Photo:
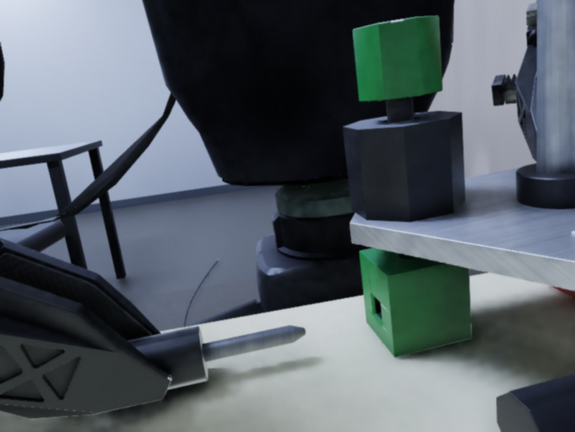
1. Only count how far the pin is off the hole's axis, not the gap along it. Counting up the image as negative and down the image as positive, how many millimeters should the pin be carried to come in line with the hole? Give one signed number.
-1.5 mm

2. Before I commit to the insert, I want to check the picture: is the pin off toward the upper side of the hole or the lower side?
It's off toward the lower side in the picture.

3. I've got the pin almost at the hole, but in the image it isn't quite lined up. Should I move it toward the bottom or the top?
top
